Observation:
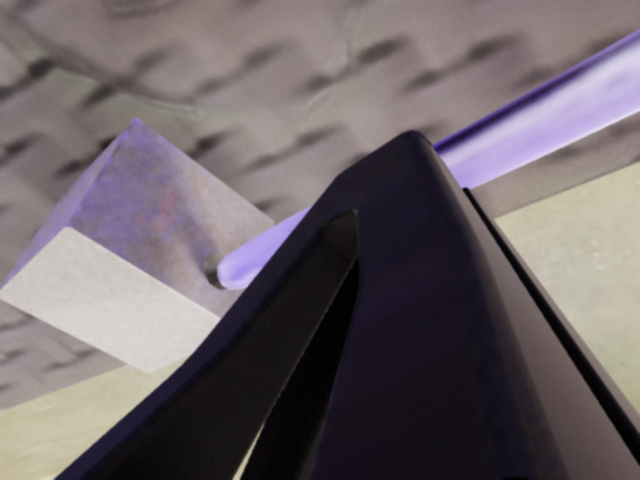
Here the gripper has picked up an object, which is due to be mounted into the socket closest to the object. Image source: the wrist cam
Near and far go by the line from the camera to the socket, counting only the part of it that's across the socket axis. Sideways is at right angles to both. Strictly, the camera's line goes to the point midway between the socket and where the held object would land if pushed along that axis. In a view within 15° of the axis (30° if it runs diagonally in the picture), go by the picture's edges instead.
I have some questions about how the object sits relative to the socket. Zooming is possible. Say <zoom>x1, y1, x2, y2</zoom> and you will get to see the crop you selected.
<zoom>140, 200, 290, 350</zoom>
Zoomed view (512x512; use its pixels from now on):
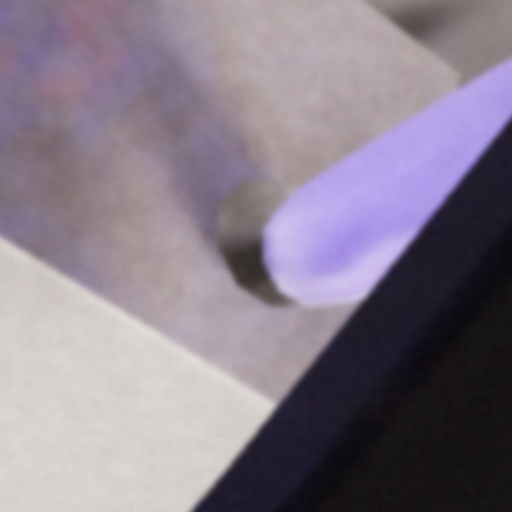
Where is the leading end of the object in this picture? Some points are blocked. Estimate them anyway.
[301, 258]
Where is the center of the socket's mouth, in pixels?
[277, 243]
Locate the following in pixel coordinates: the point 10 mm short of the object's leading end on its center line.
[409, 203]
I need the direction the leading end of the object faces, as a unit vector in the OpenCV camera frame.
[-0.67, 0.32, 0.67]
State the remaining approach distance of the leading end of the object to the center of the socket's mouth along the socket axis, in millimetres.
3 mm
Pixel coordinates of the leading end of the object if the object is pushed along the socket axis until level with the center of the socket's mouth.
[264, 278]
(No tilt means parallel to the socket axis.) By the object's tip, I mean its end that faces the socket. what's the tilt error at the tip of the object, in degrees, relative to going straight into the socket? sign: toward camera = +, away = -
-4°
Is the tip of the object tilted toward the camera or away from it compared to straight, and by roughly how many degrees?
Away from the camera, 4°
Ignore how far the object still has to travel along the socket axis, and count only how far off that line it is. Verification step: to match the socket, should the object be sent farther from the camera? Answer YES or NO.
YES
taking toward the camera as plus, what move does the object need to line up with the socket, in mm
-2 mm
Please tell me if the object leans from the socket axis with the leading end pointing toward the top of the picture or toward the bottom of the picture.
up
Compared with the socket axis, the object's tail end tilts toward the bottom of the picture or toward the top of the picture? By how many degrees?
down, 2°
